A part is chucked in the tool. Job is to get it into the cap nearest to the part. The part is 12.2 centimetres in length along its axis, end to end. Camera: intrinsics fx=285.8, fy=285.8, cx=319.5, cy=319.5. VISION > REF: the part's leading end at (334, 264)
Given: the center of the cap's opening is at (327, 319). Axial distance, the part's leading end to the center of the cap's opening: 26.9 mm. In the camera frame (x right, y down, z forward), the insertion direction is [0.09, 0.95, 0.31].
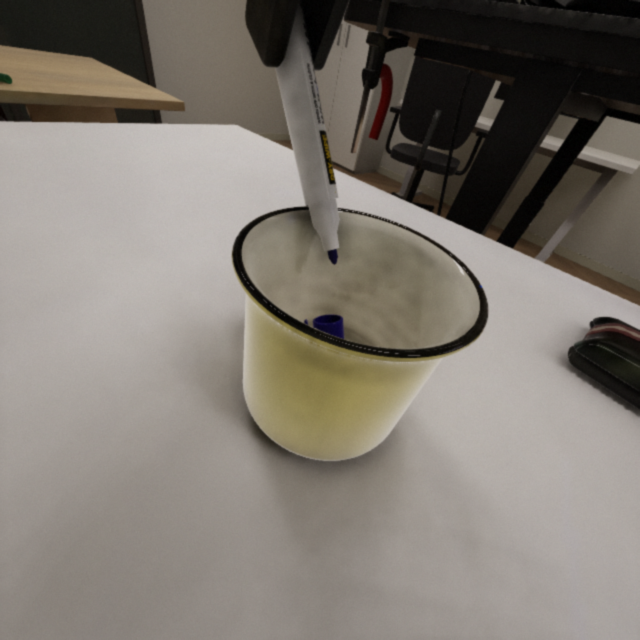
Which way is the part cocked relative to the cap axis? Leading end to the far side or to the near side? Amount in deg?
2 deg to the far side
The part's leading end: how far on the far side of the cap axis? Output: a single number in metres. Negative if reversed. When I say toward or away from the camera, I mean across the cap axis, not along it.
0.000
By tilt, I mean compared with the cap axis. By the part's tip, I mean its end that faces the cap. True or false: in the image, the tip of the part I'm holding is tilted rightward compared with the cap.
True
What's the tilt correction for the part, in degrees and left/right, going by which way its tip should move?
7° left
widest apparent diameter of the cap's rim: 26 px
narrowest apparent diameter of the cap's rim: 8 px
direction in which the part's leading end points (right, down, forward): [0.22, 0.92, 0.33]
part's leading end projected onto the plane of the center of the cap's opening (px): (338, 317)
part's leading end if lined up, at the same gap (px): (323, 265)
